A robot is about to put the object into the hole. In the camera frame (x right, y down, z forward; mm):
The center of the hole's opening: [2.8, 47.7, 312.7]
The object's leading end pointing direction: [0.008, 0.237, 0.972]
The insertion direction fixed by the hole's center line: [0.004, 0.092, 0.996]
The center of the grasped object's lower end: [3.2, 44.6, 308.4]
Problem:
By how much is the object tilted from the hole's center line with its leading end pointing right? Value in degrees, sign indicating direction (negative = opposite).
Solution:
0

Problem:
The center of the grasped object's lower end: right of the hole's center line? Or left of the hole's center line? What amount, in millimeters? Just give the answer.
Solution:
0.4 mm right

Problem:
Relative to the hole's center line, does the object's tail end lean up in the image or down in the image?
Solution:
up

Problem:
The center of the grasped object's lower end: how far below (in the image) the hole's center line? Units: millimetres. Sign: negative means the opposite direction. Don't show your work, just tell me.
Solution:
-2.8
